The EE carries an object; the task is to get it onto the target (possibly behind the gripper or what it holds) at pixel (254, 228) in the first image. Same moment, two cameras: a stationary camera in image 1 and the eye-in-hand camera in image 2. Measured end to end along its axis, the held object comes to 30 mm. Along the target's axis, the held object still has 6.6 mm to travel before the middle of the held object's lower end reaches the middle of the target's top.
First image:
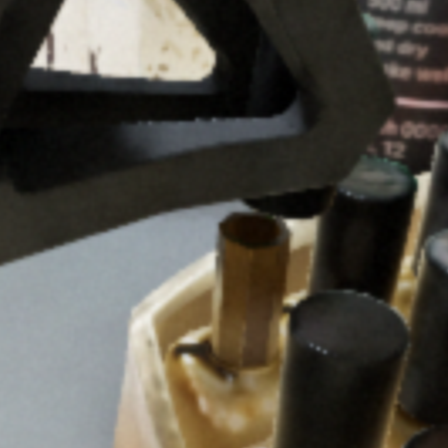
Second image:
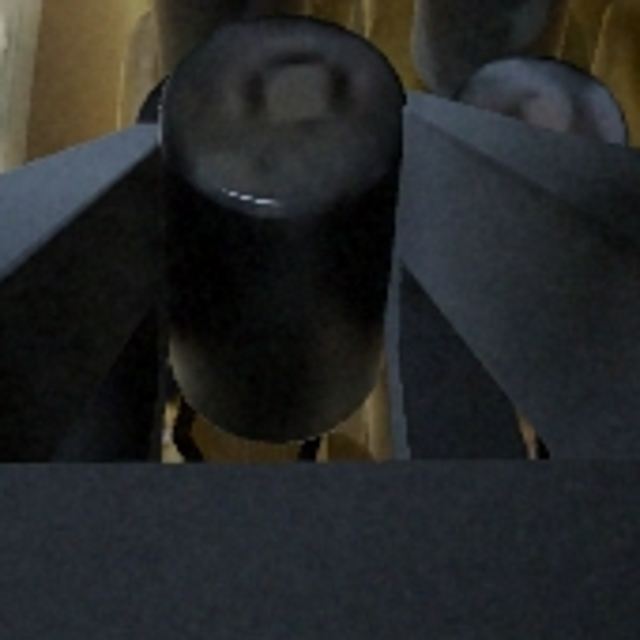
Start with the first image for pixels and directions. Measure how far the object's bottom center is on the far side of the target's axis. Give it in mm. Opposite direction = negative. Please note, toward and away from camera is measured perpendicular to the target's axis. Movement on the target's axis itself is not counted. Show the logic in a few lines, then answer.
The first image: bottom at [280, 196], target at [254, 228]
The second image: bottom at [278, 349], target at [249, 424]
Let g be the gap along the axis, d the offset away from the first image's camera, and s the offset to the right in the first image
s ≈ 3.7 mm
In the first image it looks 5.5 mm out along the axis: 0.84 g + 0.54 d - 0.01 s = 5.5
In the second image it looks 2.4 mm across the axis (right is positive): -0.77 d + 0.64 s = 2.4
Solving: g = 6.6 mm, d = 0.0 mm
So: 0.0

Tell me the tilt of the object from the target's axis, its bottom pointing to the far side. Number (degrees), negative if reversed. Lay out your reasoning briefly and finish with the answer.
If it were straight, the object would be seen about 60° from end-on
It's seen about 62° from end-on
Its tail end leans 62 - 60 = 2° to the far side, so its bottom points to the near side
So: -2

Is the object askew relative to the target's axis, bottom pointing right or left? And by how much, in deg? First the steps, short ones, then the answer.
Bottom at [280, 196]
10 mm back along its center line: [293, 140]
If it were straight, that would be at [287, 140]
The difference has a component of 6.5 px right
At about 6.77 px/mm, that's 6.5 / 6.77 = 1.0 mm
Its tail end leans asin(1.0 / 10) = 6° that way, so its bottom points left
So: Left, 6 deg
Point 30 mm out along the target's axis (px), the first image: [270, 56]
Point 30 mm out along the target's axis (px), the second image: [238, 235]
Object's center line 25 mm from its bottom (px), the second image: [283, 146]
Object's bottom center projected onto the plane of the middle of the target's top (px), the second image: [279, 386]
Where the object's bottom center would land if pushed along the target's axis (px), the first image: [277, 231]

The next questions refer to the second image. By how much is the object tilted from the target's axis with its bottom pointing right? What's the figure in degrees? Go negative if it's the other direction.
-2

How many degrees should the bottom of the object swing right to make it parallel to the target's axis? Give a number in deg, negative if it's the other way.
2

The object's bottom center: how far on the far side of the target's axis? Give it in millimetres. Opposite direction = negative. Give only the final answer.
2.8

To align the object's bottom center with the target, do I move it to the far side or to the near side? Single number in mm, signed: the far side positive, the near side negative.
-2.8

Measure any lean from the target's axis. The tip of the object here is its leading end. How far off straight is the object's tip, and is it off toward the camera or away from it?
6°, toward the camera

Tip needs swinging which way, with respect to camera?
Away from the camera.
